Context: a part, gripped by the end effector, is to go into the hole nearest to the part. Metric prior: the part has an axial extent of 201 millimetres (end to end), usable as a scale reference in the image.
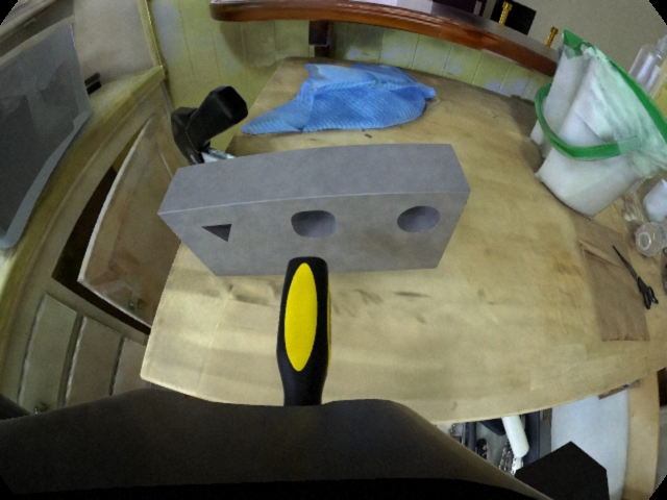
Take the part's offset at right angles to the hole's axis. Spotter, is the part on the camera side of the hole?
Yes

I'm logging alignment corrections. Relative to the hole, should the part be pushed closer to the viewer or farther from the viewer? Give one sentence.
It should be pushed farther from the viewer.

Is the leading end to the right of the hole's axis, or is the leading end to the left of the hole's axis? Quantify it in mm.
2.0 mm left

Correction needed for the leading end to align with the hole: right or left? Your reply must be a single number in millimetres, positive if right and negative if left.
2.0

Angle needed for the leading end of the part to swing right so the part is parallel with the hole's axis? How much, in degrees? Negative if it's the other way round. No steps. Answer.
0
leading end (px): (308, 262)
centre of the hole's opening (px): (314, 224)
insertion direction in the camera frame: [0.00, -0.86, 0.51]
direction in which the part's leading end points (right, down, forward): [0.01, -0.86, 0.52]

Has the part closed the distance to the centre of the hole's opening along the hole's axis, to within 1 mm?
no
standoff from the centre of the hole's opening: 28.9 mm
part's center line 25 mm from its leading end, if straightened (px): (306, 304)
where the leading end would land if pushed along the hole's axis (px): (311, 221)
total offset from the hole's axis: 3.5 mm
